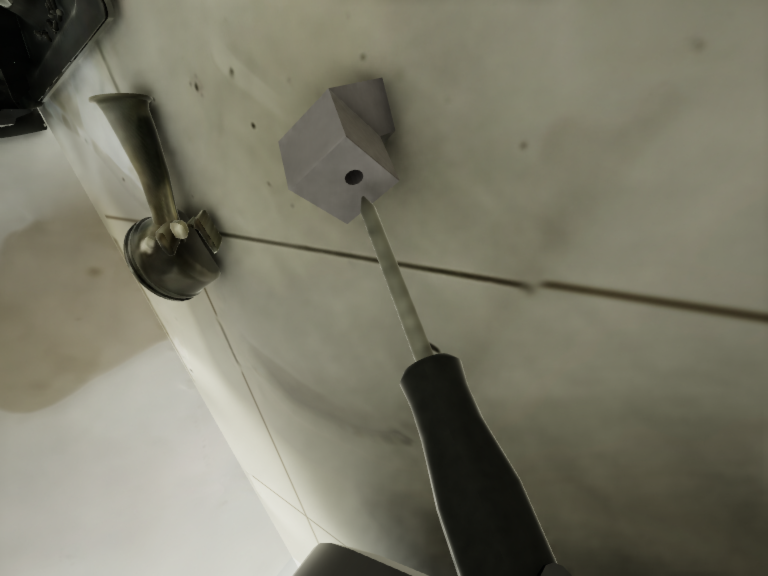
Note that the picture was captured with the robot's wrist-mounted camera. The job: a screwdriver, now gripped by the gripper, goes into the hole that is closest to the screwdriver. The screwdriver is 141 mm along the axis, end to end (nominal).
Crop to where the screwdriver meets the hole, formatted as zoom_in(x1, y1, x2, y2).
zoom_in(310, 150, 420, 260)
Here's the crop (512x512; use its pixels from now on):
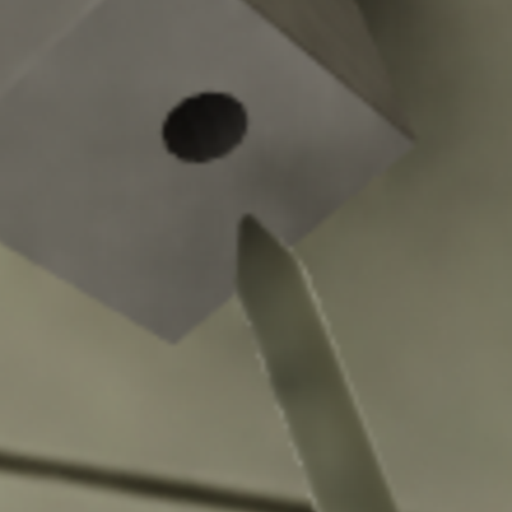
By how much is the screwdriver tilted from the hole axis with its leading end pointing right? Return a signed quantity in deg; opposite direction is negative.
-1
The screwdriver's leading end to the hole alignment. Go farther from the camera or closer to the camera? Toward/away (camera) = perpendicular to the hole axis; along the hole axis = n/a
Closer
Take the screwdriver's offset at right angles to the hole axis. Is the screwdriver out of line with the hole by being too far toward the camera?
No
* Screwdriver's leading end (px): (247, 220)
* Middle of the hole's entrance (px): (205, 127)
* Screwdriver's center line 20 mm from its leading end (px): (327, 430)
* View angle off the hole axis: 42 degrees
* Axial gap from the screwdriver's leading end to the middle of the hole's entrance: 6.7 mm
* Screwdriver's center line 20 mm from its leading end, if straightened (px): (322, 430)
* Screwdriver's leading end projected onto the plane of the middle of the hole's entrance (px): (224, 157)
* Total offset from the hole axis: 3.3 mm
